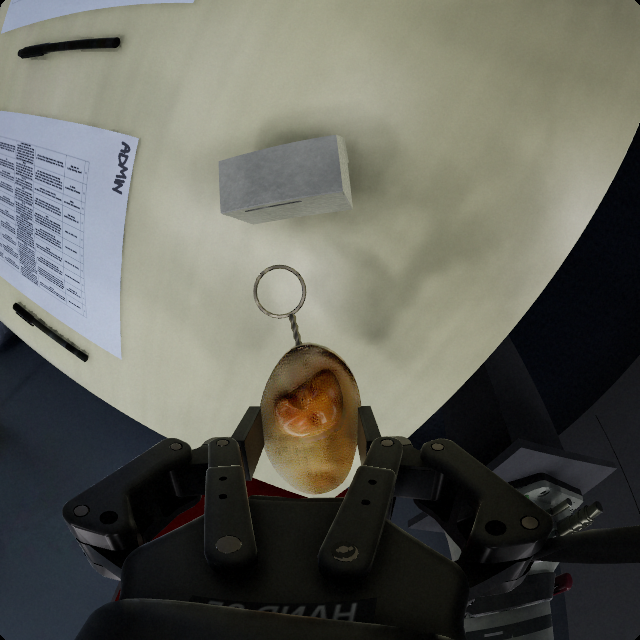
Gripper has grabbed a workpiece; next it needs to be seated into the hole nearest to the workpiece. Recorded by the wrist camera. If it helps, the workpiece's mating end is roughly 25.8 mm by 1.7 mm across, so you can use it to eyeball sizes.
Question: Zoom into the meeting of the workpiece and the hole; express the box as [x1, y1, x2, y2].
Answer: [120, 190, 400, 470]
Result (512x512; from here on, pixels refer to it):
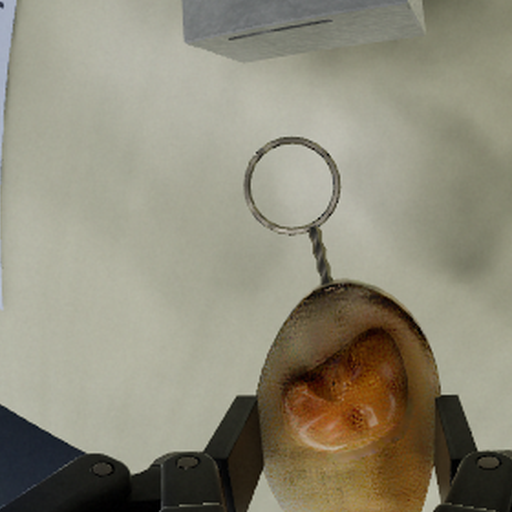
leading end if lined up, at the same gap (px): x=287, y=132
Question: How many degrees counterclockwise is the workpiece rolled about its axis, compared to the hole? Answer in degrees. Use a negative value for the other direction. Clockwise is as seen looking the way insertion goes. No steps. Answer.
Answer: -11
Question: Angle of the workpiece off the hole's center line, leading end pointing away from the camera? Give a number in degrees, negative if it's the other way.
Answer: -1
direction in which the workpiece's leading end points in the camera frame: [-0.08, -0.99, -0.13]
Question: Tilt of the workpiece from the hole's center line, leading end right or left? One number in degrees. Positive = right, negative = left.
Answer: 1
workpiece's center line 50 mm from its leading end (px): x=305, y=323
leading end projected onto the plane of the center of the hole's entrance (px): x=278, y=43
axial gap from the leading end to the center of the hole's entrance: 25 mm
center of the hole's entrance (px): x=278, y=29
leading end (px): x=287, y=136
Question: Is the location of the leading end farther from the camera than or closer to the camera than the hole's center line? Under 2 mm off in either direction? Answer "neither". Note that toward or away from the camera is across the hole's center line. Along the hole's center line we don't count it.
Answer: farther
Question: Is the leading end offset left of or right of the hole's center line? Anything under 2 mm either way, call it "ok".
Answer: ok
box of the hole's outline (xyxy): [226, 18, 333, 40]
